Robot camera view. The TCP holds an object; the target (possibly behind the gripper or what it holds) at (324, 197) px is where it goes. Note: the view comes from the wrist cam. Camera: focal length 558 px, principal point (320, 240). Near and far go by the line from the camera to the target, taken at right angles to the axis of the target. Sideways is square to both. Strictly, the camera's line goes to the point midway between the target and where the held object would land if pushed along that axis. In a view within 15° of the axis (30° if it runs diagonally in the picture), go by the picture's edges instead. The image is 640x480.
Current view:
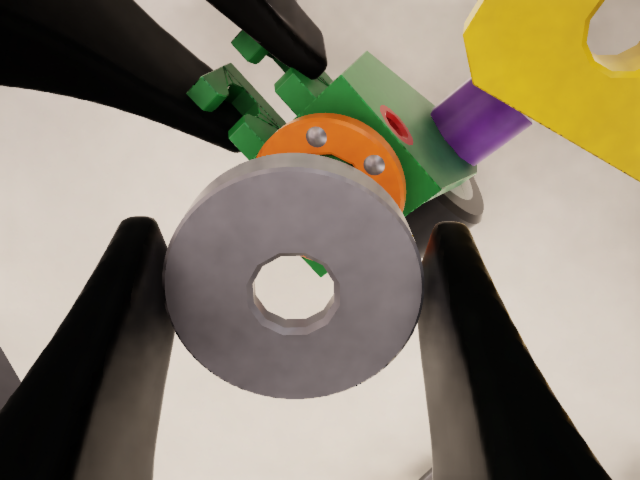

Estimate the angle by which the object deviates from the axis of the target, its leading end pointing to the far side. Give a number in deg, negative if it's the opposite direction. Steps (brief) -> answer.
Leading end at (295, 269)
10 mm back along its center line: (293, 294)
If it were straight, that would be at (280, 296)
The difference has a component of 8.1 px to the near side
At about 4.45 px/mm, that's 8.1 / 4.45 = 1.8 mm
Its back end leans asin(1.8 / 10) = 10° that way, so its leading end points to the far side
Answer: +10
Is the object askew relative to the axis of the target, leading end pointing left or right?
left
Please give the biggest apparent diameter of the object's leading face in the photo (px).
240 px
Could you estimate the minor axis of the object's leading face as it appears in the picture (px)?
215 px
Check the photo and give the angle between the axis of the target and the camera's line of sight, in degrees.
27 deg
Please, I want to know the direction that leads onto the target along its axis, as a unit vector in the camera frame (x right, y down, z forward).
[0.24, -0.45, 0.86]
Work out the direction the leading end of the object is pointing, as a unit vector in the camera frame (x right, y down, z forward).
[0.00, -0.39, 0.92]
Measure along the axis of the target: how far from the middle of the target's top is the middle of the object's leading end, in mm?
35.6 mm
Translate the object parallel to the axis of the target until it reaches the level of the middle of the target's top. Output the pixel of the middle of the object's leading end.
(335, 199)
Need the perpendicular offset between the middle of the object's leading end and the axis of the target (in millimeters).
2.9 mm
